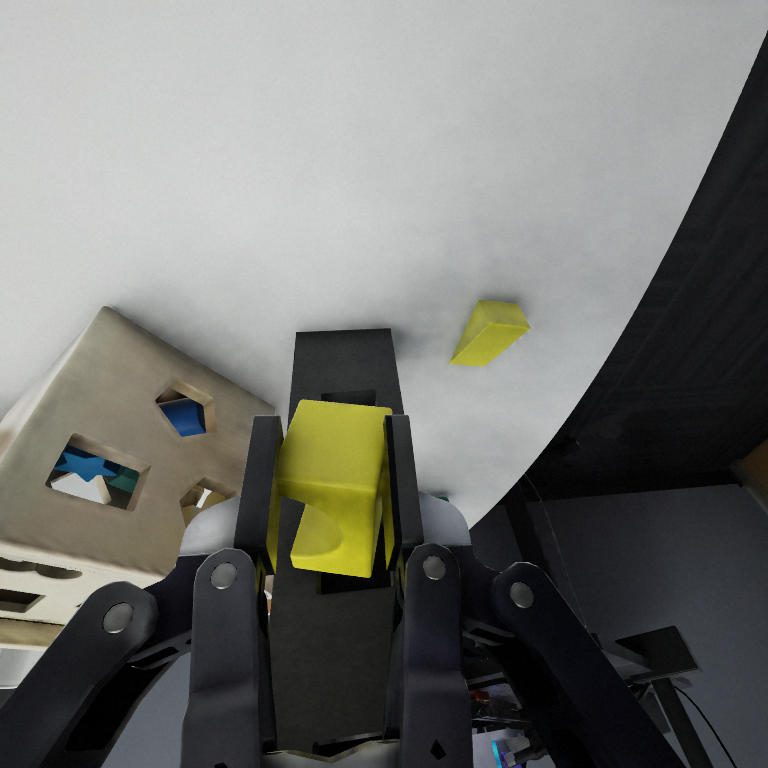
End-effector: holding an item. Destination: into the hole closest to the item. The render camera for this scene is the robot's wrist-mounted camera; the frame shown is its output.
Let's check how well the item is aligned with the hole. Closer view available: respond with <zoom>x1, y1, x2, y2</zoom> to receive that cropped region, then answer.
<zoom>210, 420, 500, 710</zoom>
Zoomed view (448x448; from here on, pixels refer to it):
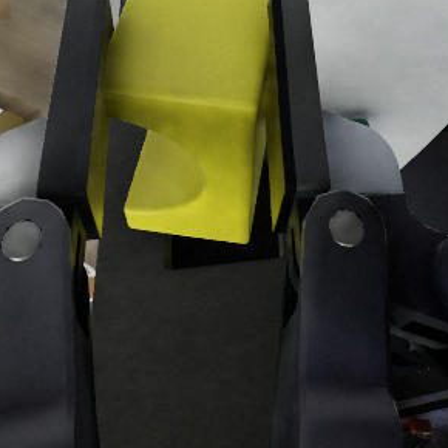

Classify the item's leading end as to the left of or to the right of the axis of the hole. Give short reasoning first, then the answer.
Leading end at (202, 176), hole at (223, 200)
Gap along the axis ≈ 19.0 mm
Pushed straight in, it lands at (206, 205)
Its miss has a component of 17.5 px to the left
Scale that way ≈ 3.64 px/mm
Offset = 17.5 / 3.64 = 4.8 mm
So: left

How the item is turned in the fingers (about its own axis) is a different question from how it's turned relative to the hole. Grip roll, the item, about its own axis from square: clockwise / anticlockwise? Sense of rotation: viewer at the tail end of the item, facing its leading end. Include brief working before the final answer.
Across its leading end, its midline runs from (145, 167) to (259, 184)
Square in the fingers, that would run from (143, 179) to (260, 172)
So it's rolled about 13° clockwise
So: clockwise

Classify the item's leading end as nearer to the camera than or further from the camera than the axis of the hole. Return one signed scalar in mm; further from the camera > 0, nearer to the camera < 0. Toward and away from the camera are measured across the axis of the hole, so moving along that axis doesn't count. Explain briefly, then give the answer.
Leading end at (202, 176), hole at (223, 200)
Gap along the axis ≈ 19.0 mm
Pushed straight in, it lands at (206, 205)
Its miss has a component of 2.2 px nearer to the camera
Scale that way ≈ 3.6 px/mm
Offset = 2.2 / 3.6 = 0.6 mm
So: -0.6

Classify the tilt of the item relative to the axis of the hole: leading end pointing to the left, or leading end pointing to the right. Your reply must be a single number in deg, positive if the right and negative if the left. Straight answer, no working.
-1

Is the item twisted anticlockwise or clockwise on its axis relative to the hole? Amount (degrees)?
13 degrees clockwise

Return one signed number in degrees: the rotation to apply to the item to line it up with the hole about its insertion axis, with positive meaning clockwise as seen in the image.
-13

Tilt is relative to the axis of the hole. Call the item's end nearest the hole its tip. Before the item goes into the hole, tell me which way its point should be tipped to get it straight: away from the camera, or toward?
Away

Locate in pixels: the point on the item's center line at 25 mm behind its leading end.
(198, 125)

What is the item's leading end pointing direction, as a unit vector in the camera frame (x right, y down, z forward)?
[-0.03, 0.71, 0.70]

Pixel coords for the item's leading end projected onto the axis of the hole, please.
(220, 170)
